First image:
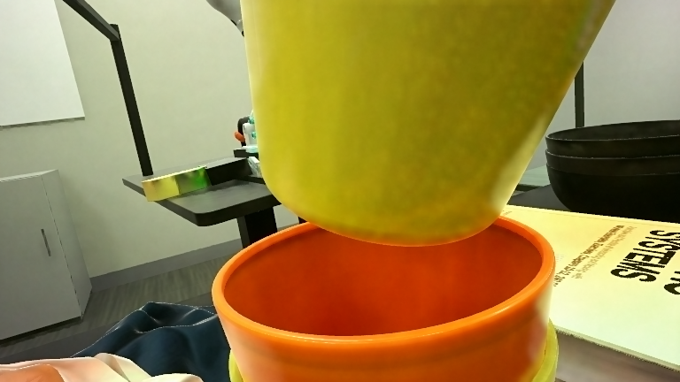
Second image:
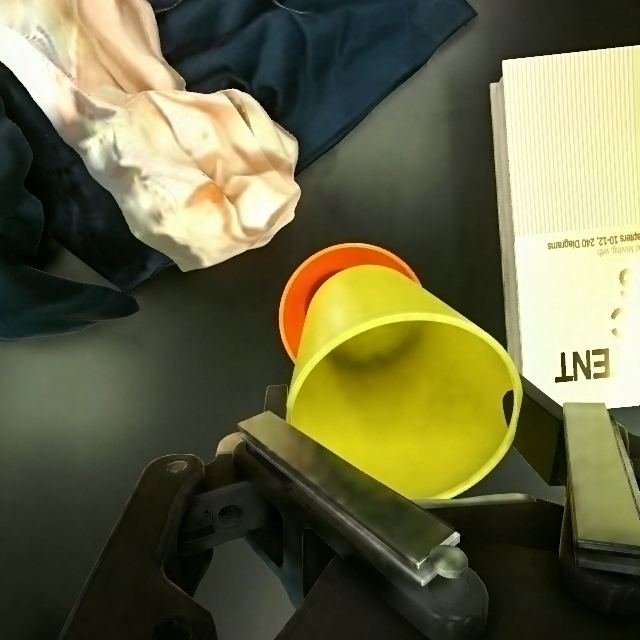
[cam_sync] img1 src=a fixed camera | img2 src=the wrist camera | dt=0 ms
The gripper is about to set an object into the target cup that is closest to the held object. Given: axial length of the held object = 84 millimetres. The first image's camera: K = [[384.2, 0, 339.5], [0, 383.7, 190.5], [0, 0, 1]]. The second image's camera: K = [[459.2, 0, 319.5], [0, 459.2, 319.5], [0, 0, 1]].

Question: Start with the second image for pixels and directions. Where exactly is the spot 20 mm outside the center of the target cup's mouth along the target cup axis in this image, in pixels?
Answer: (356, 321)
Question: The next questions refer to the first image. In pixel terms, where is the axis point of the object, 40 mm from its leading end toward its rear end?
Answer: (409, 14)
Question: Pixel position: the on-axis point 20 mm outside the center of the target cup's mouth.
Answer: (364, 168)
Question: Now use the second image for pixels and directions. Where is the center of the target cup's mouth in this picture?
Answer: (353, 318)
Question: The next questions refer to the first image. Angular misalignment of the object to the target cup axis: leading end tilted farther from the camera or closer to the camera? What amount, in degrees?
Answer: Farther, 14°
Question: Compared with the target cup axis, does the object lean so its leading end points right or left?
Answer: Left
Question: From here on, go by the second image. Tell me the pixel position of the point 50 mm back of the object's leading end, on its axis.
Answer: (384, 370)
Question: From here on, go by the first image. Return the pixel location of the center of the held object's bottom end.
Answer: (377, 191)
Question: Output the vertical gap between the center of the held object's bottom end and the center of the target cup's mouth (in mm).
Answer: 13.5 mm
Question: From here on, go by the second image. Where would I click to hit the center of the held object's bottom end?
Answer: (364, 317)
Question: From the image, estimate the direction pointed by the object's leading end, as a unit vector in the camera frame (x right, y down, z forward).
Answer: [-0.07, -0.41, 0.91]
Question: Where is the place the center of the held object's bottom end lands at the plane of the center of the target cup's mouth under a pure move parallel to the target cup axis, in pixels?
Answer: (361, 315)
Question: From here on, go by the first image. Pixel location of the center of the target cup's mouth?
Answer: (374, 248)
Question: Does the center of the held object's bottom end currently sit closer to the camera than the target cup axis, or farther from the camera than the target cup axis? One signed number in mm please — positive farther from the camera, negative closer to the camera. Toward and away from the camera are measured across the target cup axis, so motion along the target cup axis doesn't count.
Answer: 3.6
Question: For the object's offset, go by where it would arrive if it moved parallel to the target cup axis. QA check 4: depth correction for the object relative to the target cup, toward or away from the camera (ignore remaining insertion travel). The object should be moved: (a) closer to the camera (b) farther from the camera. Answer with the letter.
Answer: a
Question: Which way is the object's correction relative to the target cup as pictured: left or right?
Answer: Left
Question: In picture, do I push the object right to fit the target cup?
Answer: No
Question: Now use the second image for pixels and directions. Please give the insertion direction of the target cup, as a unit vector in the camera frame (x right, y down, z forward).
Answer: [0.00, -0.08, 1.00]
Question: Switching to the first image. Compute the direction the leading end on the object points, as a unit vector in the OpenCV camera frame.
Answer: [-0.12, 0.89, 0.43]
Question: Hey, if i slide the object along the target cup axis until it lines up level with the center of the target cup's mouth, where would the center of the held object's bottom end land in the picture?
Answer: (384, 242)
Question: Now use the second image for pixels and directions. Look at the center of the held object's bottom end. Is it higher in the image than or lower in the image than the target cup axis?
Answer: Higher
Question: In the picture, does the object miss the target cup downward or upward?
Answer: It misses upward in the picture.
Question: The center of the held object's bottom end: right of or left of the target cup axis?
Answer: Right
